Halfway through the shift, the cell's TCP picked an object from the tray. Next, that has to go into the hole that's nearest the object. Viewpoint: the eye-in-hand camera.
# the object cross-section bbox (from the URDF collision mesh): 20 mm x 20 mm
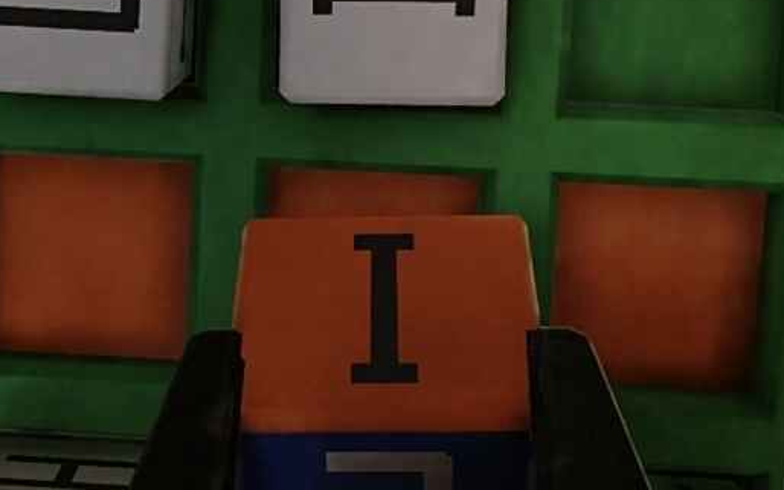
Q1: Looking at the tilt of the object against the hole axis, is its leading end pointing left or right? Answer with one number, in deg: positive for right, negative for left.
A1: 1.2
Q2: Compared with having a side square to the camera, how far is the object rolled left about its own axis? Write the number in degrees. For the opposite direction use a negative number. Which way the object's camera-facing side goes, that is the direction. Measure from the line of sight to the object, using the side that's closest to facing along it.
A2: 0.9
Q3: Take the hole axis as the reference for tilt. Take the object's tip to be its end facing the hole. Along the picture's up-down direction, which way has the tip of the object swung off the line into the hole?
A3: Upward
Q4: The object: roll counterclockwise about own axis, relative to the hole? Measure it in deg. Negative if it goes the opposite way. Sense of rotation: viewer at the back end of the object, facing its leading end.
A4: 4.9
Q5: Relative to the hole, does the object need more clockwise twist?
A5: Yes.
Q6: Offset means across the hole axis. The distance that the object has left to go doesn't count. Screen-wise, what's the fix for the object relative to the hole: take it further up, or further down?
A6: Take it further down on the screen.
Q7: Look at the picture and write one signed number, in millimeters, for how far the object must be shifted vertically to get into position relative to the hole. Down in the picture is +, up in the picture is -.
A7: +5.9 mm
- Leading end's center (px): (386,312)
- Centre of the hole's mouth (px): (370,280)
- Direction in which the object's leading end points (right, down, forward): [0.06, -0.57, 0.82]
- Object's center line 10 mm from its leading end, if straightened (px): (391,350)
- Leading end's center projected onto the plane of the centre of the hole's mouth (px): (374,222)
